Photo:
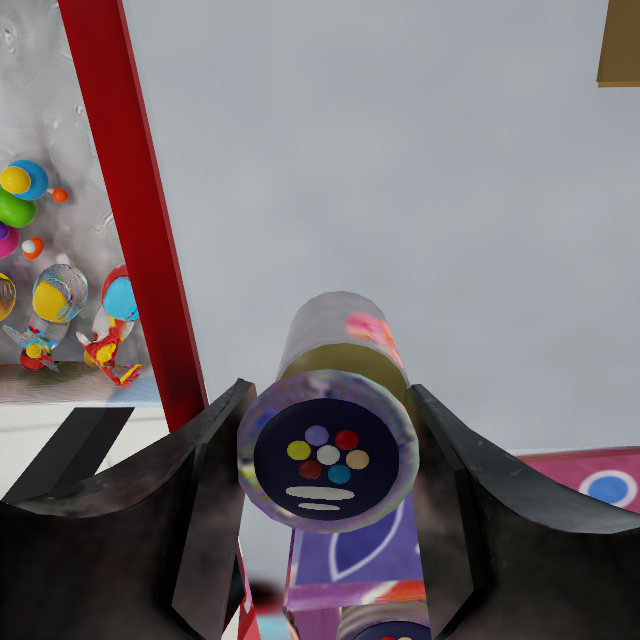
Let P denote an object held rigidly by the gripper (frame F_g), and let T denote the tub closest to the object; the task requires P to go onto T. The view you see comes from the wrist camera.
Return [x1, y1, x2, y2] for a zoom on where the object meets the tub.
[230, 310, 470, 550]
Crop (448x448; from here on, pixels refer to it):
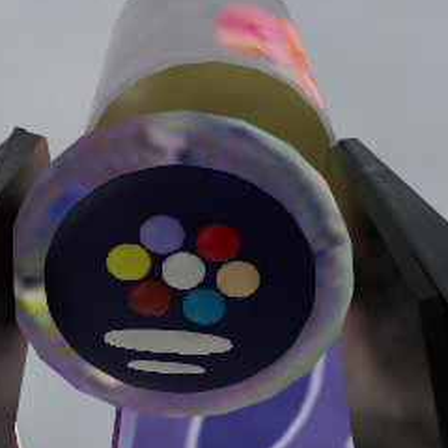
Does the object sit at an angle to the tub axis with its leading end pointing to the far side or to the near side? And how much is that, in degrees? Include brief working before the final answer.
Leading end at [179, 261]
10 mm back along its center line: [179, 306]
If it were straight, that would be at [179, 311]
The difference has a component of 4.3 px to the near side
At about 5.81 px/mm, that's 4.3 / 5.81 = 0.7 mm
Its back end leans asin(0.7 / 10) = 4° that way, so its leading end points to the far side
Answer: 4° to the far side
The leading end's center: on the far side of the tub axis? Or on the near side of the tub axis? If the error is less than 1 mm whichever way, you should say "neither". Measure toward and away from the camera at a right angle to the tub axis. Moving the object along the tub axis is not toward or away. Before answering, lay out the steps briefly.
Leading end at [179, 261], tub at [208, 171]
Gap along the axis ≈ 25.0 mm
Pushed straight on, it lands at [180, 161]
Its miss has a component of 10.4 px to the near side
Scale that way ≈ 4.98 px/mm
Offset = 10.4 / 4.98 = 2.1 mm
Answer: near side
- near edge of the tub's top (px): [208, 98]
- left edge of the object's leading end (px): [12, 262]
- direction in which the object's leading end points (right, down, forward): [0.02, -0.36, 0.93]
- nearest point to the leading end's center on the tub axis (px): [212, 272]
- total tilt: 4°
